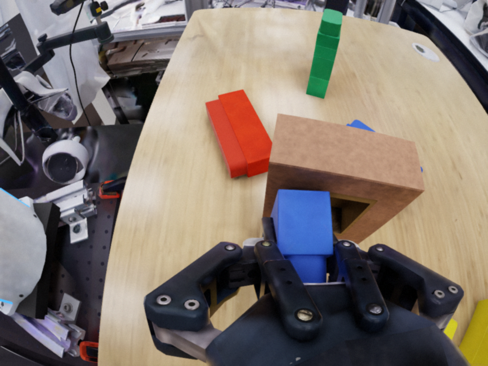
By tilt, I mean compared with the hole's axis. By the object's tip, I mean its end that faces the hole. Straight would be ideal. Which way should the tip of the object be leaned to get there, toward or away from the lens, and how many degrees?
Away from the lens, 6°

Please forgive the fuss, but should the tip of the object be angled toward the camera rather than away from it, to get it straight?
No

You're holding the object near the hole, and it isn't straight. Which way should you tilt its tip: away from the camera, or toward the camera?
away

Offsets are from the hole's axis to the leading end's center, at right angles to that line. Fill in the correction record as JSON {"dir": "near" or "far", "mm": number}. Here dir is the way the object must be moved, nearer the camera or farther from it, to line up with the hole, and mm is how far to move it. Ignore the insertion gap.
{"dir": "far", "mm": 22}

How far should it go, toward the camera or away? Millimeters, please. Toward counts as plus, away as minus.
-22 mm

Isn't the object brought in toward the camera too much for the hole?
Yes

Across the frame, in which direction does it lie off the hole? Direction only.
left

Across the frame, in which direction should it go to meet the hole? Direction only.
right

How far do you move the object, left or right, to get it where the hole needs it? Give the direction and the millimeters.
30 mm right

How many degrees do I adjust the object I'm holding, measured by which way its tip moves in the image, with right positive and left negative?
7°

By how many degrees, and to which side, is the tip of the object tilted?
7° to the left
